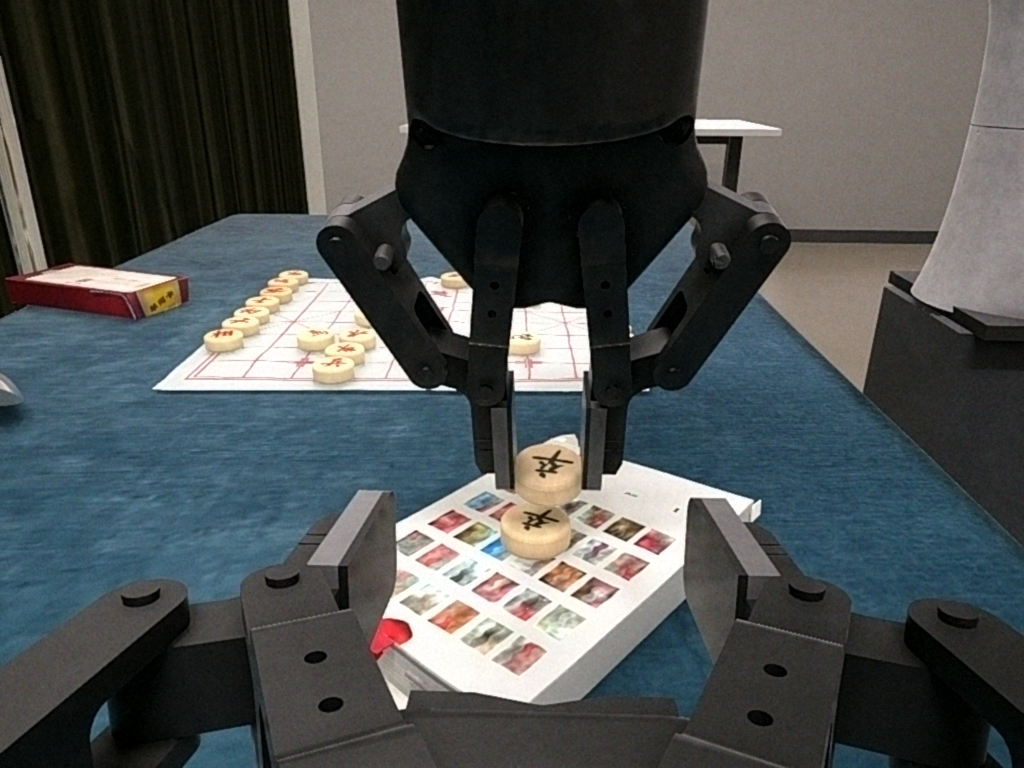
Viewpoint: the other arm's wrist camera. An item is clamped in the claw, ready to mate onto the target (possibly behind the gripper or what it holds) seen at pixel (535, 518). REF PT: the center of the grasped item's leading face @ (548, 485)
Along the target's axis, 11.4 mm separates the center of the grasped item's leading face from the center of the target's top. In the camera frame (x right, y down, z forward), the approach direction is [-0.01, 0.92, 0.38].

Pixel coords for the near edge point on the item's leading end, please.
(547, 509)
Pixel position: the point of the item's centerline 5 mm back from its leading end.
(548, 474)
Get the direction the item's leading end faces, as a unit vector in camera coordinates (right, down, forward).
[0.02, 0.84, 0.54]
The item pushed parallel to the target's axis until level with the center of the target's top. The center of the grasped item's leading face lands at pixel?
(547, 512)
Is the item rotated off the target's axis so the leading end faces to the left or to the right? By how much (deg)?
1° right
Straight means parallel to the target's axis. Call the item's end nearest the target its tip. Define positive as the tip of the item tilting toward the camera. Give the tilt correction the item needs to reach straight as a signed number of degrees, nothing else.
10
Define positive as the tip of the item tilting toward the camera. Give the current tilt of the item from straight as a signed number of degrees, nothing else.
-10
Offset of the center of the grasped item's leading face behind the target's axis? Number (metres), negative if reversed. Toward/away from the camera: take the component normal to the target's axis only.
0.005
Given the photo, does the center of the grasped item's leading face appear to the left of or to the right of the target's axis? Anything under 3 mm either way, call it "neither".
Right
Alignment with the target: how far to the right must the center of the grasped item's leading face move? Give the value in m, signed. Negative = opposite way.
-0.004
